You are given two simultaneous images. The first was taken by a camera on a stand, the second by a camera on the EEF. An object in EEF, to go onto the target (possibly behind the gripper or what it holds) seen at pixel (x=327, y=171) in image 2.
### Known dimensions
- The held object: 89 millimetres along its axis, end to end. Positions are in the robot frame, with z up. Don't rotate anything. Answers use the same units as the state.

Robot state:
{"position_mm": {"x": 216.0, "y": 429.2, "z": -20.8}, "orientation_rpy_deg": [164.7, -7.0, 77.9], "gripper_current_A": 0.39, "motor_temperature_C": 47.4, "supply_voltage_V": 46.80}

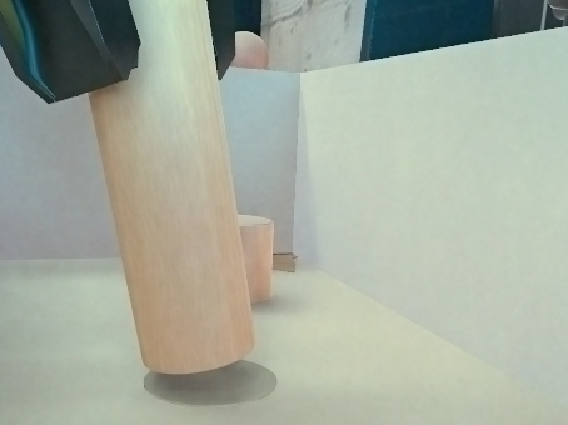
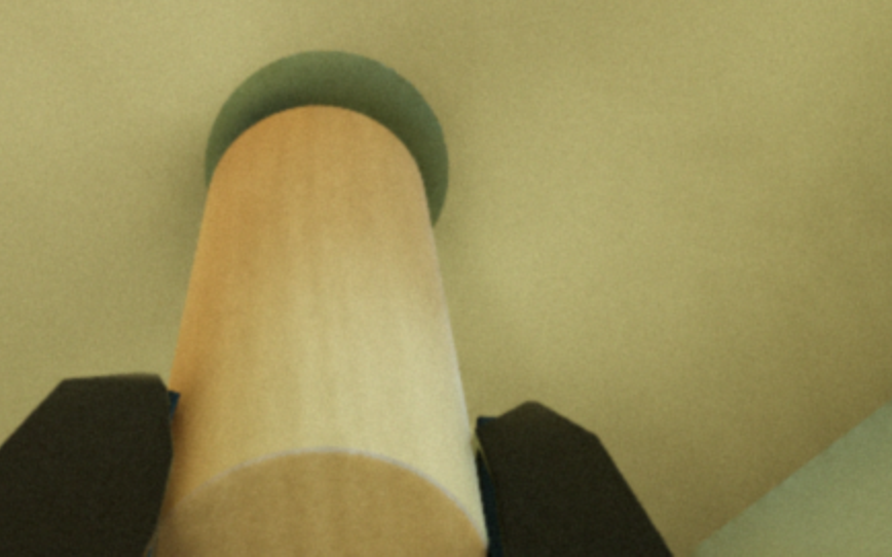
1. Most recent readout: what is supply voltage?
46.80 V

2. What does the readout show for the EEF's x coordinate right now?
216.0 mm

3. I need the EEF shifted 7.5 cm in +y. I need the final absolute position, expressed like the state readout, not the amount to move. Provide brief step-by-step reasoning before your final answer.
Now at {"x": 216.0, "y": 429.2, "z": -20.8}
Move by {"x": 0.0, "y": 75.0, "z": 0.0}
x: 216.0 + 0.0 = 216.0
y: 429.2 + 75.0 = 504.2
z: -20.8 + 0.0 = -20.8
So: {"x": 216.0, "y": 504.2, "z": -20.8}
